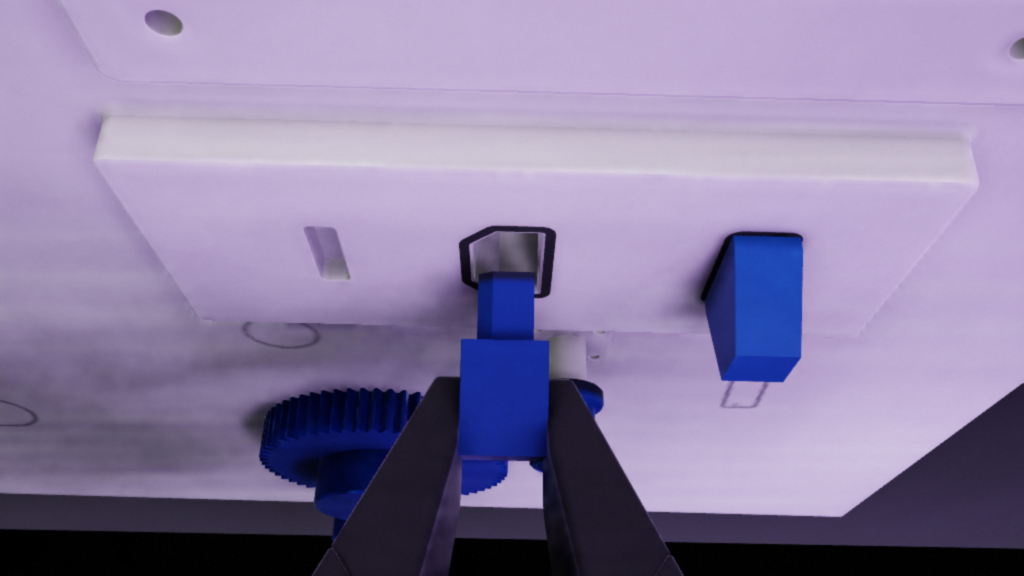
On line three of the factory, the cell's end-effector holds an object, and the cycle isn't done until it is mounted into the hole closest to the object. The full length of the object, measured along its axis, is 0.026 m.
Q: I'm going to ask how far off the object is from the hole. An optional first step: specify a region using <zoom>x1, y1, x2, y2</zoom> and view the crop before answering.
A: <zoom>370, 210, 690, 530</zoom>
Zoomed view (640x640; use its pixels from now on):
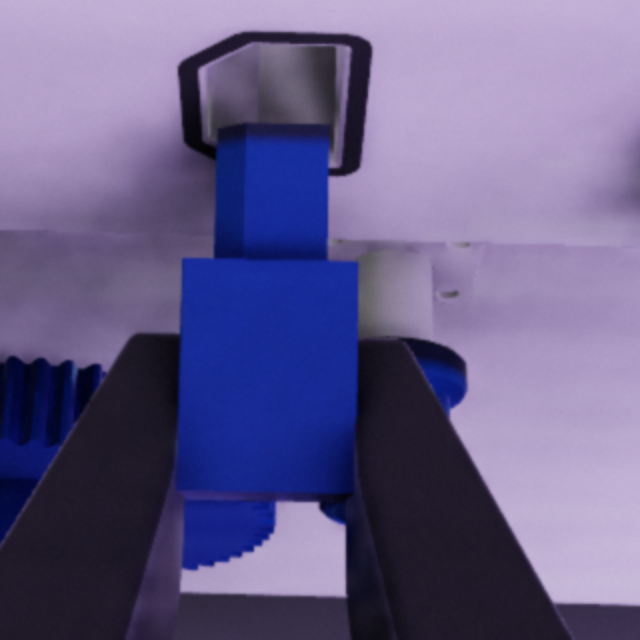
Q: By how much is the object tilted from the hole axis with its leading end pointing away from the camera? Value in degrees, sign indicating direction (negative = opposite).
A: -15
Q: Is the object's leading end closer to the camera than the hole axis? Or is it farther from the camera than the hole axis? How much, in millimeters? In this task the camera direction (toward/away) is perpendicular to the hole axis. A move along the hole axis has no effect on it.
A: 0.2 mm farther
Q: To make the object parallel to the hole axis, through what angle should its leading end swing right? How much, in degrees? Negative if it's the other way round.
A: 1
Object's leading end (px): x=272, y=148
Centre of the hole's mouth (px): x=273, y=107
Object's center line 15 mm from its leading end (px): x=268, y=345
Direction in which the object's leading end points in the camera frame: [0.02, -0.98, 0.21]
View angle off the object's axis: 78 degrees
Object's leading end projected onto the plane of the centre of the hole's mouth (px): x=273, y=109
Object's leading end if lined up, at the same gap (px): x=272, y=146
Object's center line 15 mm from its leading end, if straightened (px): x=266, y=332
